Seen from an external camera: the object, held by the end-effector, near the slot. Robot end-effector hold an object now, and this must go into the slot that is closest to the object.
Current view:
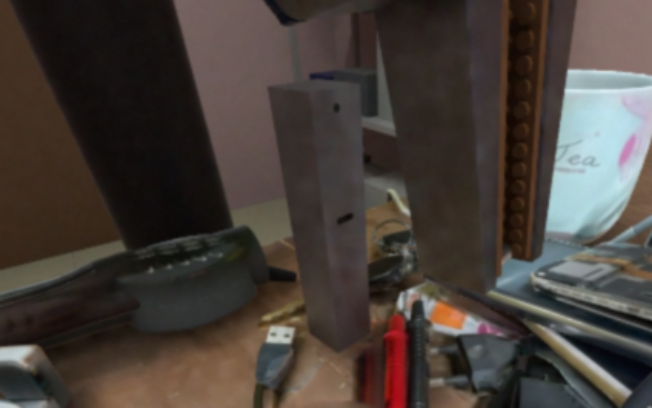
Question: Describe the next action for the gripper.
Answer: Tilt the object's back end 11° down in the image and 8° away from the camera, pivoting on its leading end. Twist it 9° clockwise, as seen from its back end. Move the object 0.7 mm down in the image and 2.8 mm away from the camera. Then push it straight in.
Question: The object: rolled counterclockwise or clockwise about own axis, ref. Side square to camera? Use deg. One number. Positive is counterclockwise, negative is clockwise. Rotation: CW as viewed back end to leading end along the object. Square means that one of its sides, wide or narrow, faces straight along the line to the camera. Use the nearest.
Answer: 33
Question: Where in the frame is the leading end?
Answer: (412, 243)
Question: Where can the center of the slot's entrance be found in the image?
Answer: (345, 218)
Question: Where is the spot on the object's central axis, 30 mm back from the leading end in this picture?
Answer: (500, 253)
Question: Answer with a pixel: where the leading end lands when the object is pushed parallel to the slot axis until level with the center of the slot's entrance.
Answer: (340, 214)
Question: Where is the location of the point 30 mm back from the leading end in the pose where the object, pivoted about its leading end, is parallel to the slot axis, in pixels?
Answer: (498, 277)
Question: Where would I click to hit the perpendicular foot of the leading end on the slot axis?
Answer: (416, 247)
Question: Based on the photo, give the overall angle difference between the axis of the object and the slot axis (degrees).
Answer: 13°
